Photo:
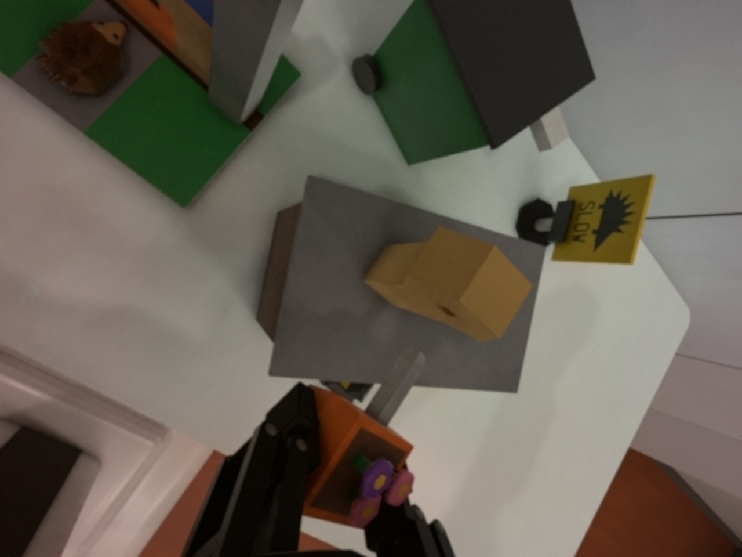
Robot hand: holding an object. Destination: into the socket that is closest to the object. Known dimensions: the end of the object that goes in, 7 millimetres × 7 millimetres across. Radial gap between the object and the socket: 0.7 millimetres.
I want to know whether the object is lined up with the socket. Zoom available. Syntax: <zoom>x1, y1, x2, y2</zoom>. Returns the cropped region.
<zoom>330, 260, 530, 460</zoom>
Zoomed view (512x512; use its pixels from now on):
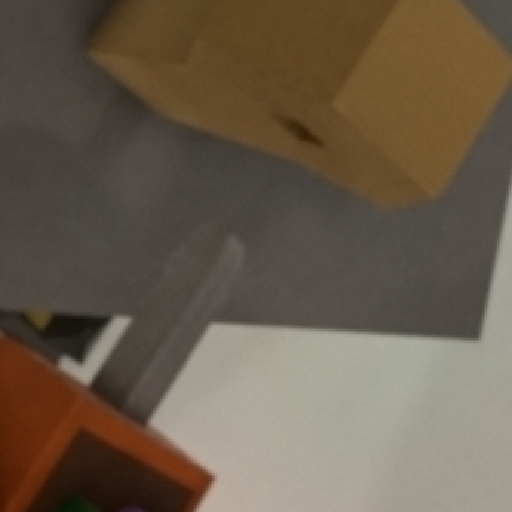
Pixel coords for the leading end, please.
[228, 233]
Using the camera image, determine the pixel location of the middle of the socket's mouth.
[296, 129]
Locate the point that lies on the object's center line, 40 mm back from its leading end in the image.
[64, 487]
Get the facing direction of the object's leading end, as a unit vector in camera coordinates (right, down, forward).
[0.57, -0.79, 0.22]
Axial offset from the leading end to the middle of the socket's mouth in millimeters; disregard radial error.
22 mm
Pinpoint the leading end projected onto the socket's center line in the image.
[222, 243]
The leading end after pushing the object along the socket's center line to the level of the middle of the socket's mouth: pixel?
[311, 106]
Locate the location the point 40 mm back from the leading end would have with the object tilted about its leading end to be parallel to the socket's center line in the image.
[63, 485]
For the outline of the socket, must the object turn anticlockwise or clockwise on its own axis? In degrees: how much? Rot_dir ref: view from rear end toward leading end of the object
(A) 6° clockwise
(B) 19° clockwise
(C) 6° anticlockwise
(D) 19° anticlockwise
D
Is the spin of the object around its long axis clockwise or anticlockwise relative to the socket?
Clockwise
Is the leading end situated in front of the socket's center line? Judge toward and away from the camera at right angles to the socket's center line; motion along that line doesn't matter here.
Yes
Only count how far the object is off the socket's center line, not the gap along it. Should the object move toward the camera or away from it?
away
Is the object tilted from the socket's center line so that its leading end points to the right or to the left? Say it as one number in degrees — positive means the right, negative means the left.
0
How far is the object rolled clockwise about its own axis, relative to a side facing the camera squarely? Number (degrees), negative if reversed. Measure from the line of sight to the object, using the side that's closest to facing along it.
-36
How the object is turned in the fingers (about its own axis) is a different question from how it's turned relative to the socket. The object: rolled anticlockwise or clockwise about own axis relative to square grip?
Clockwise
